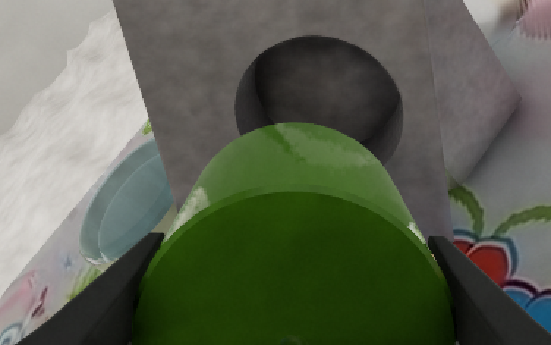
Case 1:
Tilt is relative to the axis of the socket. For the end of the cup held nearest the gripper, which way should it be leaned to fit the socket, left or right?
left
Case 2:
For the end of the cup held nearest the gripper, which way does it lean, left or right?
right
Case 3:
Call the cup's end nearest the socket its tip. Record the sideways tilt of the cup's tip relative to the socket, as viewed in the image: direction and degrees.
Left, 5°
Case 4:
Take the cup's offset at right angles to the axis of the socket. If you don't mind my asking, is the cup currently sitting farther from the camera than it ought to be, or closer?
farther
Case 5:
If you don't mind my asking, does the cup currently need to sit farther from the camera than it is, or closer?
closer
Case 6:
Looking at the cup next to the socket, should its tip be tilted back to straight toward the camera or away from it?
Its tip should be tilted back toward the camera.
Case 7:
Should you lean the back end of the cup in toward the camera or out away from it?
away
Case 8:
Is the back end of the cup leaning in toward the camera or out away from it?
toward
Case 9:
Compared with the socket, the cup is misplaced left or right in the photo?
Right
